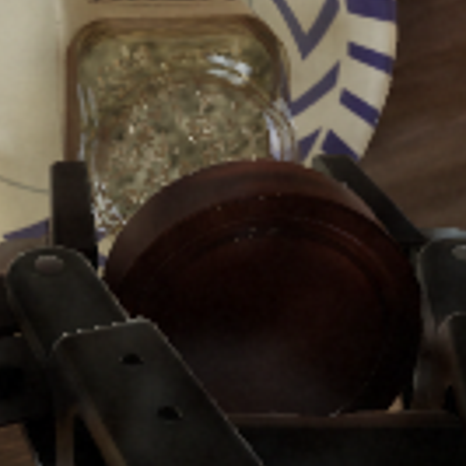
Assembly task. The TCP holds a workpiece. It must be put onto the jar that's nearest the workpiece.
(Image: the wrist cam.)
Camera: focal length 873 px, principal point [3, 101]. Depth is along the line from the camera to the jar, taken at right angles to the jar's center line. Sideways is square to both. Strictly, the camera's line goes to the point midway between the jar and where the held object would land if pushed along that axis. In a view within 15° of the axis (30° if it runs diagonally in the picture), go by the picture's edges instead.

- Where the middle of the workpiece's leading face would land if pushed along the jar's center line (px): [209, 215]
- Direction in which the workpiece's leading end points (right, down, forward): [0.03, -0.32, 0.95]
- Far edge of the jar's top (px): [238, 271]
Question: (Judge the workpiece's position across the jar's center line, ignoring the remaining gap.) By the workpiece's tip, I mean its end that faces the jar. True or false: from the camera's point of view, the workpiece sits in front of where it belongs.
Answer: False
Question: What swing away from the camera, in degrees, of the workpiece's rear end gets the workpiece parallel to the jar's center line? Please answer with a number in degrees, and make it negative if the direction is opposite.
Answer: 1
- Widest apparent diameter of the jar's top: 216 px
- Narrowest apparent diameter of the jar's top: 191 px
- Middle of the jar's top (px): [199, 186]
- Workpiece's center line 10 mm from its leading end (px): [261, 329]
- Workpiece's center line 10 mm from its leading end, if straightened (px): [261, 330]
